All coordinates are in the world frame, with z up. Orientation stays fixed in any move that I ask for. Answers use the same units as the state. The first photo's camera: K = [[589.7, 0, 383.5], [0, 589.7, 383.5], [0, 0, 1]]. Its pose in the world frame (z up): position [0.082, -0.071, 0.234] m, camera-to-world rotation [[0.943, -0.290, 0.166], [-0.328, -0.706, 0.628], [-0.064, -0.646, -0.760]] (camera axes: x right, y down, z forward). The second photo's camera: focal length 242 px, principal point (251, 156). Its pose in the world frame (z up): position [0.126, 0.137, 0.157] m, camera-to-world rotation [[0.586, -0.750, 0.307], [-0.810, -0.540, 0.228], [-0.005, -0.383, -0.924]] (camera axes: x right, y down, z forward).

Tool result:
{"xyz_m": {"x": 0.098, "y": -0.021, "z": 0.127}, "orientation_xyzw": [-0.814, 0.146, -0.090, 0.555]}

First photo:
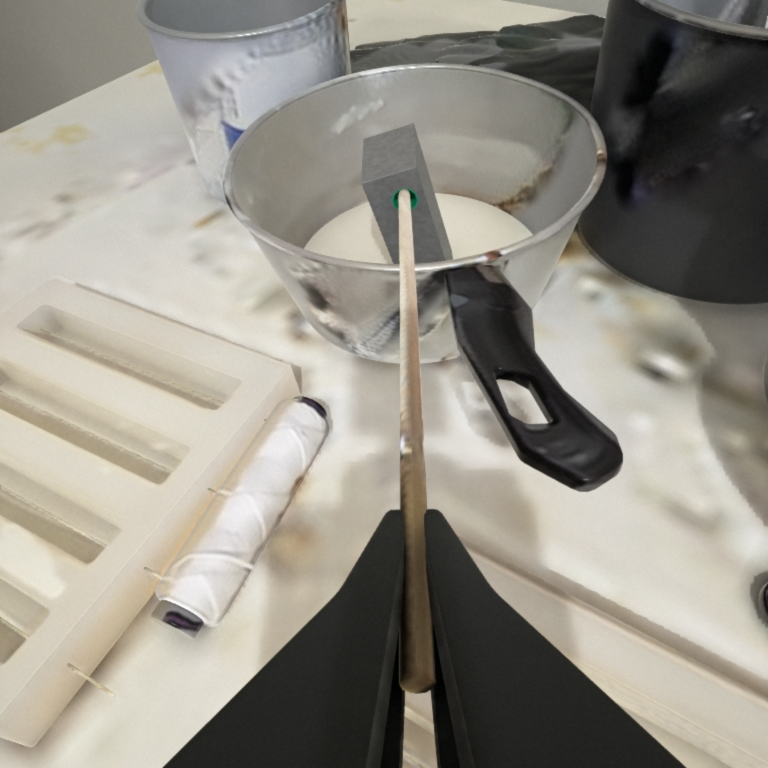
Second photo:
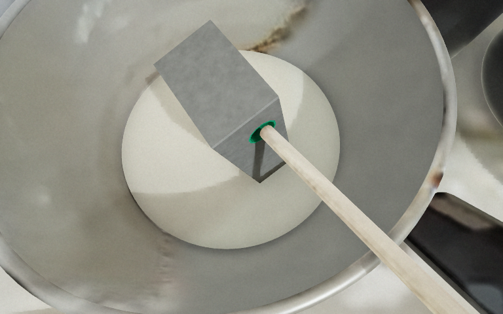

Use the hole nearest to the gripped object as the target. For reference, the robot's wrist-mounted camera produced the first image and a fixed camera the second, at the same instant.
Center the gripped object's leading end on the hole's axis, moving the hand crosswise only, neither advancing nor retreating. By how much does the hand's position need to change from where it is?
{"x": 0.000, "y": 0.000, "z": -0.004}
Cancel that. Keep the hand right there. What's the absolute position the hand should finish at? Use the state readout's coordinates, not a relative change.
{"x": 0.098, "y": -0.021, "z": 0.127}
